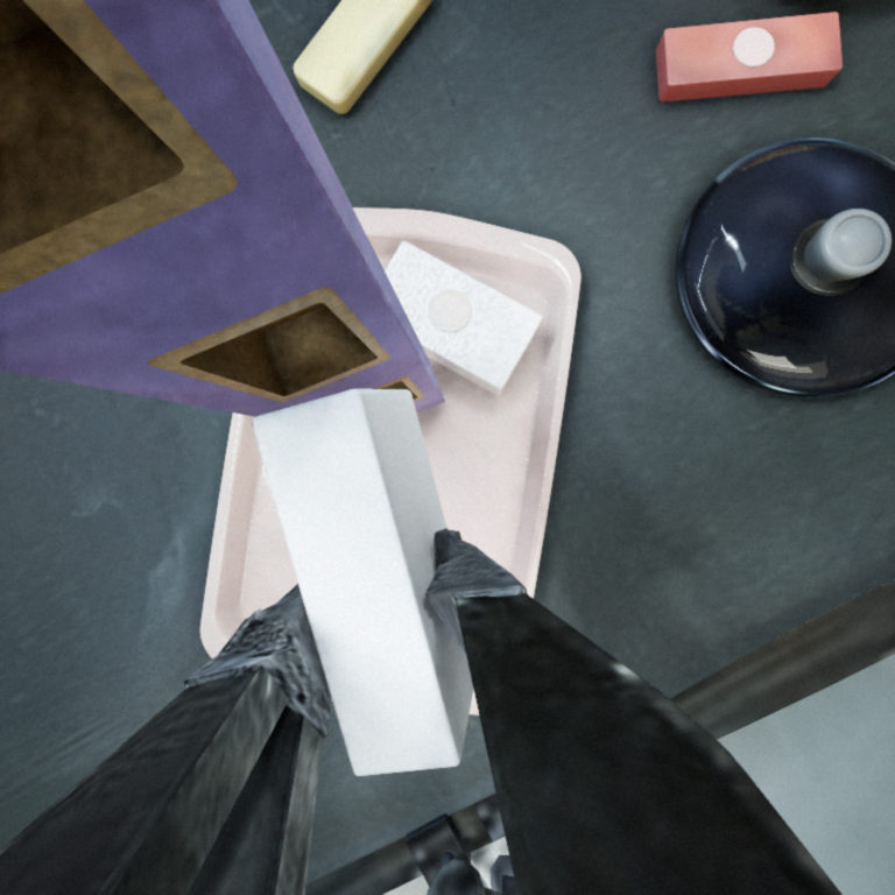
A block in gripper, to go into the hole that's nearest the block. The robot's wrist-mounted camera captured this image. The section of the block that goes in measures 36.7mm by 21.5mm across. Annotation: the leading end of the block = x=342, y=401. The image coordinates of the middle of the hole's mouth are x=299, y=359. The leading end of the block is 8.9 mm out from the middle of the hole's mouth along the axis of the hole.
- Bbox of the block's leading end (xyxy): [246, 387, 411, 418]
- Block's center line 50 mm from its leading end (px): x=403, y=621
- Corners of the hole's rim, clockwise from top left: x=176, y=362, x=322, y=301, x=378, y=358, x=284, y=396
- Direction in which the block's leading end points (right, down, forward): [-0.25, -0.96, -0.07]
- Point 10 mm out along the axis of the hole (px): x=317, y=407
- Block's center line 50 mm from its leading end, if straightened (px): x=427, y=623
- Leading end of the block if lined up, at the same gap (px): x=315, y=401
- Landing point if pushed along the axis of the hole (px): x=327, y=362
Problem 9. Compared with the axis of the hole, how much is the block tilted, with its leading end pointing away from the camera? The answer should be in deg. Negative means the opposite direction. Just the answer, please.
-8
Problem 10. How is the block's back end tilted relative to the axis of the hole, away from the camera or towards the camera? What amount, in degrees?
Away, 8 deg
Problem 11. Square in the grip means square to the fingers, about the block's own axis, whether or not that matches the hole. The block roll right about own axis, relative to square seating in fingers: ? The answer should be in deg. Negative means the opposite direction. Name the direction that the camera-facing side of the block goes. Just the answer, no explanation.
-9
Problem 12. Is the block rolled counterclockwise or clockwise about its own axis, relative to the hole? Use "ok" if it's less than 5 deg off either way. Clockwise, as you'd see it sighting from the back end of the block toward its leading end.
Counterclockwise
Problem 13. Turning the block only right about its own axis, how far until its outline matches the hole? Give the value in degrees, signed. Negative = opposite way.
8
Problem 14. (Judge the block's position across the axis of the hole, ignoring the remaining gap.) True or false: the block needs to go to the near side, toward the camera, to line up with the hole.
True
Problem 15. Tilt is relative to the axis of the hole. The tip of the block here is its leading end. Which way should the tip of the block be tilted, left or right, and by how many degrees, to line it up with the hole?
Left, 5 degrees
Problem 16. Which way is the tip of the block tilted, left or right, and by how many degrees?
Right, 5 degrees
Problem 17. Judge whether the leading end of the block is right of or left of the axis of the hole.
Right
